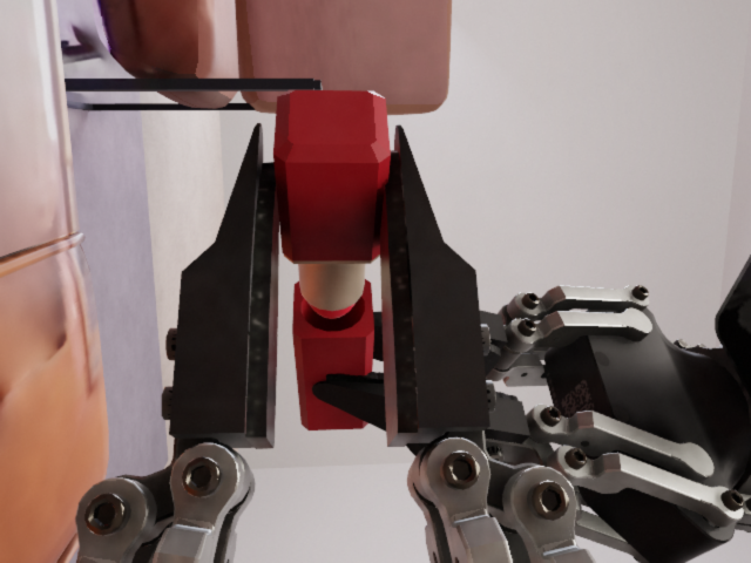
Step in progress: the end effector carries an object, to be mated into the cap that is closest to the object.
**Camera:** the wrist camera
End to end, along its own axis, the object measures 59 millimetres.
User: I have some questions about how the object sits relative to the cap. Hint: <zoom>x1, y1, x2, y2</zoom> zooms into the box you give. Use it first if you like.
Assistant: <zoom>180, 150, 440, 410</zoom>
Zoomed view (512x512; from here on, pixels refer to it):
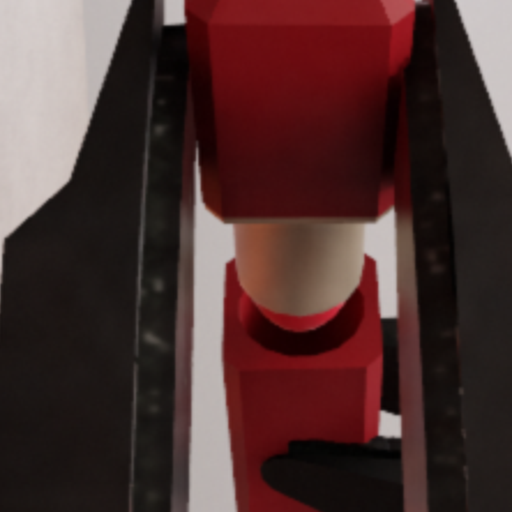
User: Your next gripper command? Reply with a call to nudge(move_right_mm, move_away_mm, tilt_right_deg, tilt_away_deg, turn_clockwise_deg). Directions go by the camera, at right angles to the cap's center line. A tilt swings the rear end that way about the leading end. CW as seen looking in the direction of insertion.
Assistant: nudge(0.3, 3.6, -1, 5, 0)
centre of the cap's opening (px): [301, 307]
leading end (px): [299, 309]
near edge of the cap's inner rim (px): [303, 357]
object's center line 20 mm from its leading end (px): [299, 208]
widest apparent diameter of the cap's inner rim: 126 px
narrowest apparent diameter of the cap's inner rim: 95 px
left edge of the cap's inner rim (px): [238, 309]
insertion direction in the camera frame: [-0.03, 0.68, 0.73]
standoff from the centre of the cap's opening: 3.7 mm
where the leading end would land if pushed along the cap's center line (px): [300, 328]
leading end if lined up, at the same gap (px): [301, 288]
